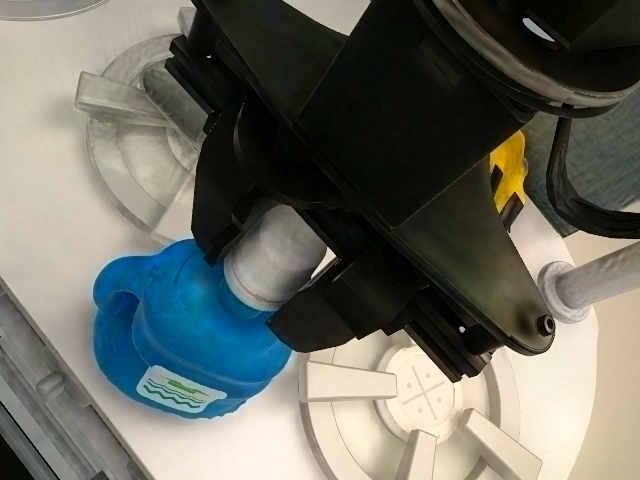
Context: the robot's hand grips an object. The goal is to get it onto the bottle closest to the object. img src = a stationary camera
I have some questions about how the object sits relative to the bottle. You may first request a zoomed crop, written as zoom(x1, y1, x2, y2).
zoom(180, 200, 330, 350)
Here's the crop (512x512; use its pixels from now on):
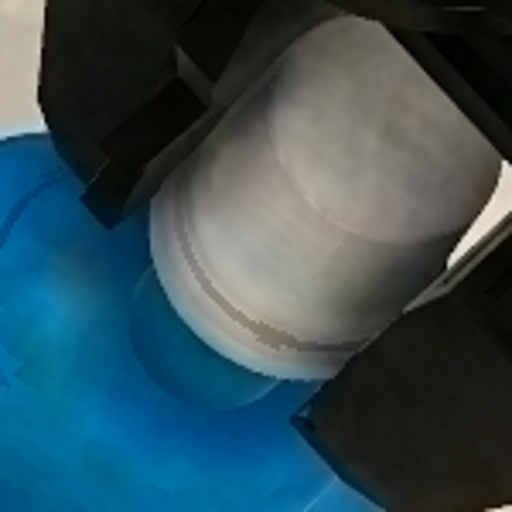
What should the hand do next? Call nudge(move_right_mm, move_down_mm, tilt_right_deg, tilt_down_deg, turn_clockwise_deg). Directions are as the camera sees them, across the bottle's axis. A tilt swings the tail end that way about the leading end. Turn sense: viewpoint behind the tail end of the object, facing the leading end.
nudge(-2.5, 3.7, 2, 3, 0)
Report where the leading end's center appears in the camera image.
(291, 241)
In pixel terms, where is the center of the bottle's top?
(255, 284)
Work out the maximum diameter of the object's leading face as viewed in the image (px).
295
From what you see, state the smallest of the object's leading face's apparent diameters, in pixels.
260
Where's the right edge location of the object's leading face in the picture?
(429, 259)
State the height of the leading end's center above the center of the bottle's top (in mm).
1.7
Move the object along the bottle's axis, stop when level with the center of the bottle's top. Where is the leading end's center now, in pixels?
(285, 247)
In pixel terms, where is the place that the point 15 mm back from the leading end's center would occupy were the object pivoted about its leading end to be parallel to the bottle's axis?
(355, 181)
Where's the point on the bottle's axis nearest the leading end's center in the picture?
(262, 278)
